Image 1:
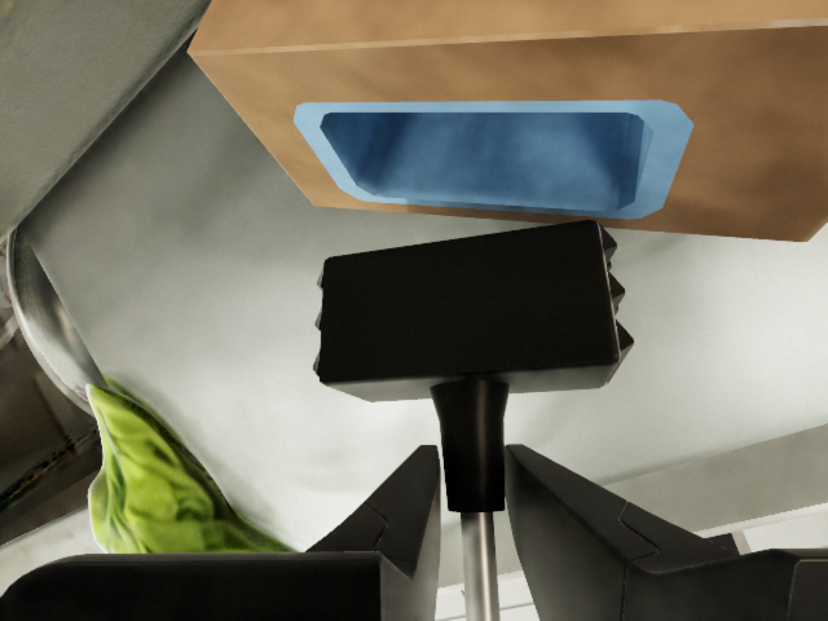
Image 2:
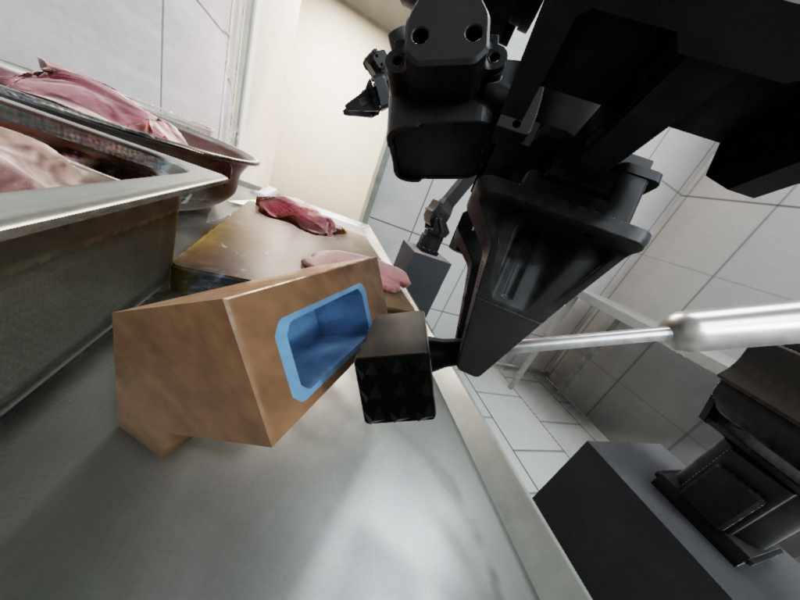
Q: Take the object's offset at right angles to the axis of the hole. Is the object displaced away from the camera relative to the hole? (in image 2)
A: Yes
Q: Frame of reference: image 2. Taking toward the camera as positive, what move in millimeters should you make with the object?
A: 4 mm
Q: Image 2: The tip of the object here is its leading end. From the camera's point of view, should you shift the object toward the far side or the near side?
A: The near side
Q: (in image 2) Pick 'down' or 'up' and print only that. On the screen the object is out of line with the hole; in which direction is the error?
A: down
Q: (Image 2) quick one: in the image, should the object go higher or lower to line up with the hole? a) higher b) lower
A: a
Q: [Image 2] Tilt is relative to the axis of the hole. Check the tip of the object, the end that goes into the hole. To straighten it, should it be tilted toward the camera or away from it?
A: Away from it
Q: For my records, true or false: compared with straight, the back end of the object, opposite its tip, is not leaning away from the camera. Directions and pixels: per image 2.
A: False
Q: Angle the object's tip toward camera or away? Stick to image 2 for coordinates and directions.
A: away
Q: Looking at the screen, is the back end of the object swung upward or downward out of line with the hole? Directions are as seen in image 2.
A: upward
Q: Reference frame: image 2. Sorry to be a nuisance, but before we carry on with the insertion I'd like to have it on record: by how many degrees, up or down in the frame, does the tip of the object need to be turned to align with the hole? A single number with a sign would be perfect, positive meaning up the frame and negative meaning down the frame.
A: +3°
